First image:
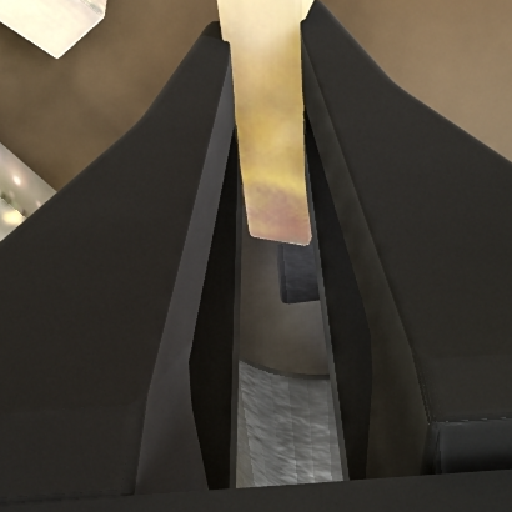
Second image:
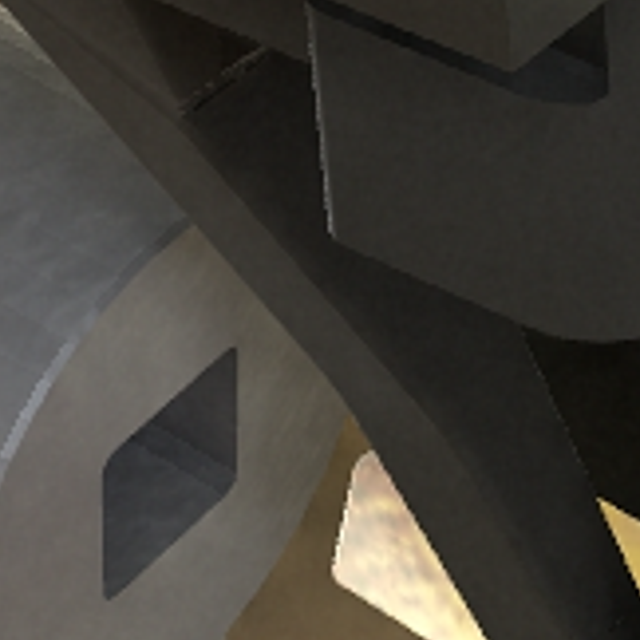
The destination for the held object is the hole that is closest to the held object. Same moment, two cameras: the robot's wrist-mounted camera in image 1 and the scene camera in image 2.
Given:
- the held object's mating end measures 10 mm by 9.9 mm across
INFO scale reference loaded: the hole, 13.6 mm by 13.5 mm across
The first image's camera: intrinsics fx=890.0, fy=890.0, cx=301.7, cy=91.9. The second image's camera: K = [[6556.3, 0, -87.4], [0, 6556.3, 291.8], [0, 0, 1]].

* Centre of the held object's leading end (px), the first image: [285, 223]
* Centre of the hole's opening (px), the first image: [320, 268]
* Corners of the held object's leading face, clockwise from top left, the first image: [263, 200], [319, 203], [310, 248], [250, 244]
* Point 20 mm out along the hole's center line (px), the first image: [315, 170]
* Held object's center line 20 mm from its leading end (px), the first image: [277, 111]
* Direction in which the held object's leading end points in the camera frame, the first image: [0.04, 0.84, 0.55]
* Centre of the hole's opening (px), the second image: [170, 474]
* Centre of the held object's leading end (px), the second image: [379, 491]
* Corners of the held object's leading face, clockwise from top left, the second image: [351, 454], [434, 402], [405, 526], [323, 580]
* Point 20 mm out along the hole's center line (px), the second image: [420, 621]
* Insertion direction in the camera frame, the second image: [-0.75, -0.44, 0.48]
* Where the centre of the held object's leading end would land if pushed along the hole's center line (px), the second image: [219, 399]
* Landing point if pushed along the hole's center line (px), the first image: [290, 284]

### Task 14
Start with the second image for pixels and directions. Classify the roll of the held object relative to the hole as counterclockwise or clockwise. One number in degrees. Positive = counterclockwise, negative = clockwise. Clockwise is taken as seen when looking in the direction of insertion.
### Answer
-13

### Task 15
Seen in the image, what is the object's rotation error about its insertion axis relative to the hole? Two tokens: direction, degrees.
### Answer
clockwise 13

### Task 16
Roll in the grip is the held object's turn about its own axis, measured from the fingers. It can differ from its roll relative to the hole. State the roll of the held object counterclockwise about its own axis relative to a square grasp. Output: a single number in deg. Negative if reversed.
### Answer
-11

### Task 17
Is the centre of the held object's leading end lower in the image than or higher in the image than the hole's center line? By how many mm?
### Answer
5.7 mm higher

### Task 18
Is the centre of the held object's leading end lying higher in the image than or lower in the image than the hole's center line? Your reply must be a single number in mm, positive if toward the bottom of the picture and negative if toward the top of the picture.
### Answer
-5.7

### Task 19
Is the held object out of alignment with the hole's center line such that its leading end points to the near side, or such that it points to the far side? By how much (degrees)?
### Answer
1° to the near side

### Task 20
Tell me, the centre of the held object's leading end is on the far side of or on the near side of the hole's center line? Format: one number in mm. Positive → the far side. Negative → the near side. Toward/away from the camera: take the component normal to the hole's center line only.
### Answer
+0.7

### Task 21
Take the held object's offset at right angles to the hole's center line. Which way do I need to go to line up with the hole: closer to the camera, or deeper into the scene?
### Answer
Closer to the camera.

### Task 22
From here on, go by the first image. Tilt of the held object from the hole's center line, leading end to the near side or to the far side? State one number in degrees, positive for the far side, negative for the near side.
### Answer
-1

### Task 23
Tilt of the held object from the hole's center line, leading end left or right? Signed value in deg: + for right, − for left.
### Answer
0

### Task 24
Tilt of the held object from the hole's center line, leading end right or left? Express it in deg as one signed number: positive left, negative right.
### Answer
0

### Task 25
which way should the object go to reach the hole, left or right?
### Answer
right

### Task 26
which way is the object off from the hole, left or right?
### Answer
left
